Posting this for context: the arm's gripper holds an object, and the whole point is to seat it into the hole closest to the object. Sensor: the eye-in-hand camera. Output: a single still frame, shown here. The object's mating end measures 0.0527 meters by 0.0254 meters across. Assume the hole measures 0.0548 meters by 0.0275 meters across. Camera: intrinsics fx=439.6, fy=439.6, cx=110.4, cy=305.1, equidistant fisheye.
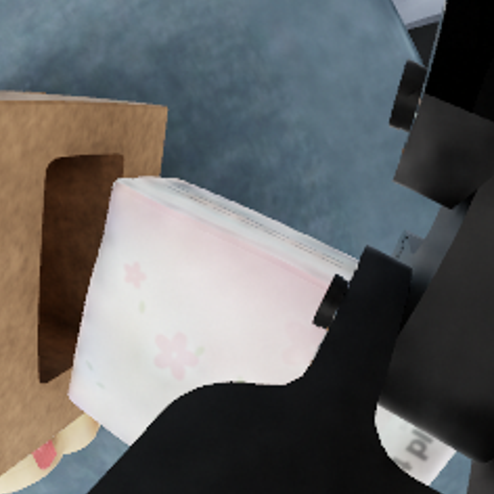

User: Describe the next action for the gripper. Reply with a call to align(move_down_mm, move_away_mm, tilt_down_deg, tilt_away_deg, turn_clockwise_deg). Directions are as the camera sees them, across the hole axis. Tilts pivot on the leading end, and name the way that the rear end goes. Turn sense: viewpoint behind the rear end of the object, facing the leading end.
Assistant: align(-0.3, 0.1, -7, -2, -3)
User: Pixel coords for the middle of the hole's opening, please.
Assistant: (80, 271)
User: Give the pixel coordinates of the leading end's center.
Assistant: (115, 286)
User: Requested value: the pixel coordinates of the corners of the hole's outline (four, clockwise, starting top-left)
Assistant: (42, 159), (125, 150), (105, 346), (37, 390)
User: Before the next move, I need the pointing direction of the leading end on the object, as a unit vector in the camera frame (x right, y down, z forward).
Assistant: [-0.76, -0.46, 0.45]
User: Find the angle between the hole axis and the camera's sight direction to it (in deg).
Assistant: 55.2°
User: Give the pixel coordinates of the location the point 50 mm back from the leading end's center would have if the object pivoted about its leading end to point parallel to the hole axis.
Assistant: (335, 377)
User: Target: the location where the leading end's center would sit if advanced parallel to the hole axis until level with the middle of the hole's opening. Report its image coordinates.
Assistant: (79, 272)
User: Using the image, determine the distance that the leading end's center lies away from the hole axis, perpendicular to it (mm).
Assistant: 0.3 mm
